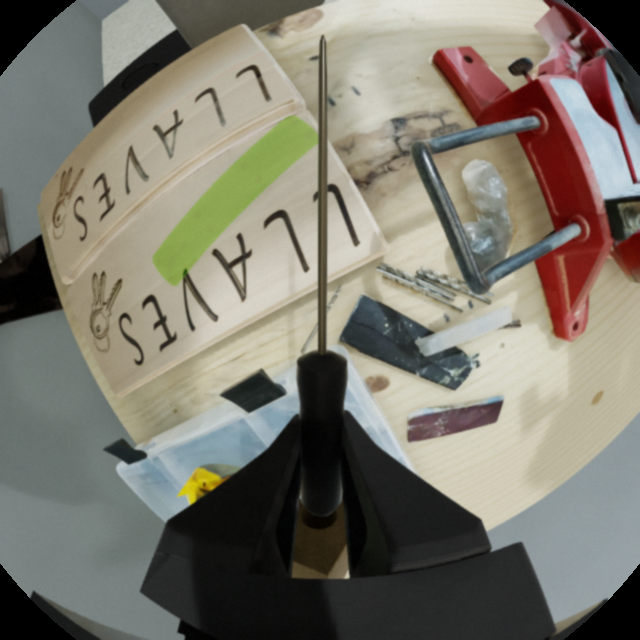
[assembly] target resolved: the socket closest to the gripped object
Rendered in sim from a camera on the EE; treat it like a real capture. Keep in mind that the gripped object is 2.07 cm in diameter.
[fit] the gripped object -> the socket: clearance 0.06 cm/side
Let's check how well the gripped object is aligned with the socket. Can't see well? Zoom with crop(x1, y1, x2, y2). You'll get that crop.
crop(220, 350, 450, 580)
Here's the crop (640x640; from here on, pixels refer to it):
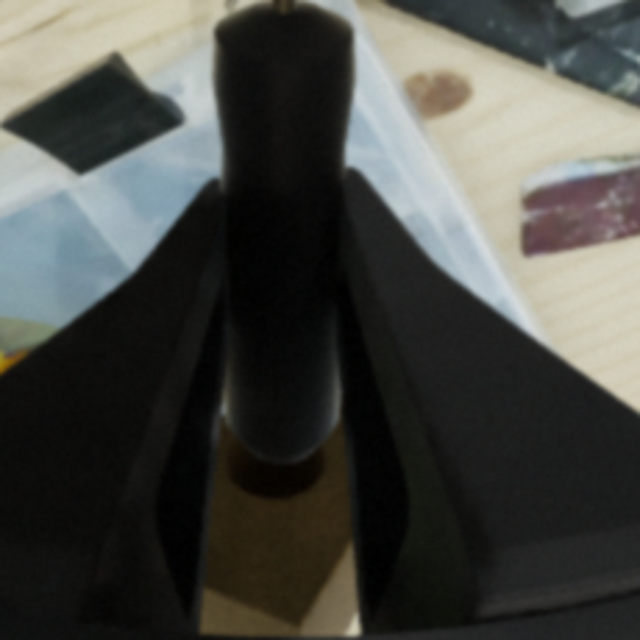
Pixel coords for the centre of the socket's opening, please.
(275, 460)
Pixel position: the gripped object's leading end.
(281, 435)
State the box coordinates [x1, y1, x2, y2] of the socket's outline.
[225, 424, 326, 498]
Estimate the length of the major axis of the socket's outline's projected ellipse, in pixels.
101 px
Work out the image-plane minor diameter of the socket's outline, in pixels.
74 px
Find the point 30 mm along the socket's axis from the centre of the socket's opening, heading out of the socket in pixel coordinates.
(271, 371)
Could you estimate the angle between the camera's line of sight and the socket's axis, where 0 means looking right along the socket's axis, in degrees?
37.4 degrees
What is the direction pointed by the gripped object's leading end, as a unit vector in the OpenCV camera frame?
[0.00, 0.96, 0.29]
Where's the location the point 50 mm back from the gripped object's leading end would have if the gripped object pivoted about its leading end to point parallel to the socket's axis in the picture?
(275, 233)
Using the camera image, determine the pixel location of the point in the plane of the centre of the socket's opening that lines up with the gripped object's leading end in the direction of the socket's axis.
(283, 498)
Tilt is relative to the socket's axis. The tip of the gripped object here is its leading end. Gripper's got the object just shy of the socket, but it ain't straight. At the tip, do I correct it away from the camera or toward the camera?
Toward
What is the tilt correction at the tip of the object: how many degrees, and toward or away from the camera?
4.9° toward the camera
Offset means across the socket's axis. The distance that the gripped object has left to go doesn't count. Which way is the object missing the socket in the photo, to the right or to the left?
It's missing it to the right.
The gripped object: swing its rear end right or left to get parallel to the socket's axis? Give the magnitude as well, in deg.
Left, 1.1 degrees
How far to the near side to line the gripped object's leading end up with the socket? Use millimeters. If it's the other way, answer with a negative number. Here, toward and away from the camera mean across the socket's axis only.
-11.1
